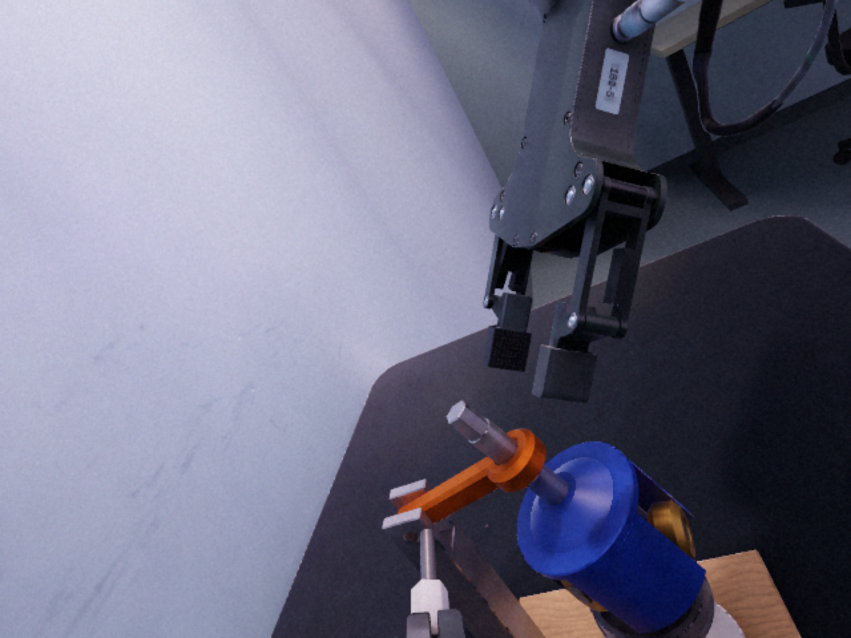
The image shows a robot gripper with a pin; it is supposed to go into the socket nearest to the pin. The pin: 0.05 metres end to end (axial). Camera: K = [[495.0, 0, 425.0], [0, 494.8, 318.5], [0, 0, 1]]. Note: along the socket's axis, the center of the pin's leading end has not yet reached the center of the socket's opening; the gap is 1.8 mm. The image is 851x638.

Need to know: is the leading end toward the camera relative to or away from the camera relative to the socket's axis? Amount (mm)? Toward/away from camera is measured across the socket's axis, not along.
Toward, 7.8 mm
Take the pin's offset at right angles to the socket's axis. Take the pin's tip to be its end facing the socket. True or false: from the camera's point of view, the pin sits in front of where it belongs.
True
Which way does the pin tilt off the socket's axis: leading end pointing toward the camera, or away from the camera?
Away
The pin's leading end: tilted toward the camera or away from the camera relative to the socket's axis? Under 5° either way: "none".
Away
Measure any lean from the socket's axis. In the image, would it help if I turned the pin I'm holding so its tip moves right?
Yes
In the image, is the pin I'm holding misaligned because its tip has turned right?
No
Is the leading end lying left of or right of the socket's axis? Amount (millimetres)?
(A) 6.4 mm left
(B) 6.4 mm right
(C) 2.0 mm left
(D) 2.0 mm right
B
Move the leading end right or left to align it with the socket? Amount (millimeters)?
Left, 6.4 mm
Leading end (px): (427, 532)
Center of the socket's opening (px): (411, 537)
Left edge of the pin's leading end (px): (420, 531)
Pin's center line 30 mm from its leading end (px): (429, 594)
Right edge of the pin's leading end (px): (433, 532)
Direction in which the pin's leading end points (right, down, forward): [-0.03, -0.39, 0.92]
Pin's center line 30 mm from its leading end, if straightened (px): (416, 600)
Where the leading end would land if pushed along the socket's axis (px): (427, 528)
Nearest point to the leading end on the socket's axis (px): (410, 540)
